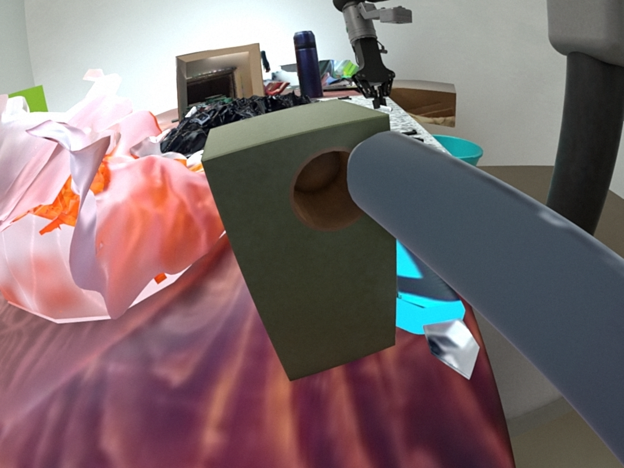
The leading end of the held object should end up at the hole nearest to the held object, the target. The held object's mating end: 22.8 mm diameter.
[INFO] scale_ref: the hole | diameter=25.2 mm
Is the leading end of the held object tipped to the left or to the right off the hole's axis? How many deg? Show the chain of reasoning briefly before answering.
Leading end at [369, 163]
50 mm back along its center line: [495, 252]
If it were straight, that would be at [491, 257]
The difference has a component of 2.2 px to the right
At about 4.04 px/mm, that's 2.2 / 4.04 = 0.5 mm
Its back end leans asin(0.5 / 50) = 1° that way, so its leading end points to the left
So: left, 1°
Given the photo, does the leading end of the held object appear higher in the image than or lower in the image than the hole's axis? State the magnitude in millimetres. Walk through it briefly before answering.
Leading end at [369, 163], hole at [334, 191]
Gap along the axis ≈ 3.3 mm
Pushed straight in, it lands at [365, 159]
Its miss has a component of 29.4 px toward the top of the picture
Scale that way ≈ 3.13 px/mm
Offset = 29.4 / 3.13 = 9.4 mm
So: higher, 9.4 mm
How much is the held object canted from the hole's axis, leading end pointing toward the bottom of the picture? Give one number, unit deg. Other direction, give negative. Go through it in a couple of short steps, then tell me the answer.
Leading end at [369, 163]
50 mm back along its center line: [495, 252]
If it were straight, that would be at [491, 257]
The difference has a component of 4.3 px toward the top of the picture
At about 5.36 px/mm, that's 4.3 / 5.36 = 0.8 mm
Its back end leans asin(0.8 / 50) = 1° that way, so its leading end points toward the bottom of the picture
So: 1
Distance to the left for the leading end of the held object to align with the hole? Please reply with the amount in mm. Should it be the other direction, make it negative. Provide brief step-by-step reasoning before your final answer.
Leading end at [369, 163], hole at [334, 191]
Gap along the axis ≈ 3.3 mm
Pushed straight in, it lands at [365, 159]
Its miss has a component of 29.2 px to the right
Scale that way ≈ 3.11 px/mm
Offset = 29.2 / 3.11 = 9.4 mm
So: 9.4
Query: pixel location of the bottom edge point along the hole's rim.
[333, 228]
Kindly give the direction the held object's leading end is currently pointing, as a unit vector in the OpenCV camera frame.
[-0.27, -0.47, 0.84]
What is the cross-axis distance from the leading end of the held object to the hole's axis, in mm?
13.3 mm
